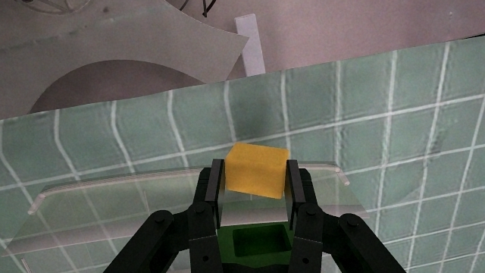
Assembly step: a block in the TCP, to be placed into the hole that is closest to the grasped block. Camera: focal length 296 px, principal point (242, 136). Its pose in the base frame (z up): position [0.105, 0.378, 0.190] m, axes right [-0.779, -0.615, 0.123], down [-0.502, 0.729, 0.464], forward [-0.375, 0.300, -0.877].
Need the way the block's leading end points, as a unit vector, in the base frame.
[-0.63, 0.78, 0.01]

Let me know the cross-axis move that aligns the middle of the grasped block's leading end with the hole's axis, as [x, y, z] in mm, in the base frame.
[0.0, 0.0, 13.2]

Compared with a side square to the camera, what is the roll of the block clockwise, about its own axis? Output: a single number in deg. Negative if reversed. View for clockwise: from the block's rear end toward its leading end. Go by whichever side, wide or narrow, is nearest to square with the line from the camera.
+14

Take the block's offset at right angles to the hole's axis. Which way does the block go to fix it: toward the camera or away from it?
Toward the camera, 13.0 mm.

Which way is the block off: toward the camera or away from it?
Away from the camera, 13.0 mm.

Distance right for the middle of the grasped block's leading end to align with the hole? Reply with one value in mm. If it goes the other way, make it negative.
+2.2

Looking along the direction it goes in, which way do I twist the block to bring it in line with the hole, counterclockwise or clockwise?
Twist it 24° counterclockwise.

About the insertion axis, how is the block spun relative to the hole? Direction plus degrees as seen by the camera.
CW 24°

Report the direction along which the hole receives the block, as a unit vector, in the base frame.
[-0.64, 0.76, 0.00]

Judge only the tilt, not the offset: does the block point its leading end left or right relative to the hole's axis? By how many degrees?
1° left

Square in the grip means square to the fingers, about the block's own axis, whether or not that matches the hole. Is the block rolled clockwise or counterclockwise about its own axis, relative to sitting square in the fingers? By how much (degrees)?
15° clockwise

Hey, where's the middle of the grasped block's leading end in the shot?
(257, 185)

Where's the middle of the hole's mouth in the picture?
(260, 239)

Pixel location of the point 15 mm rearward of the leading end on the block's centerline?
(257, 165)

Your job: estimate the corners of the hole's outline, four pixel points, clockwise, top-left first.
(231, 229), (283, 223), (292, 250), (235, 257)

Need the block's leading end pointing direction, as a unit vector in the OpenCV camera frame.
[0.01, 0.89, 0.46]

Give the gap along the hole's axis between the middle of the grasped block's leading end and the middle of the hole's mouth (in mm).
35.3

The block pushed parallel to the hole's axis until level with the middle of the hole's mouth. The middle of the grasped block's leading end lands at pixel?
(257, 225)
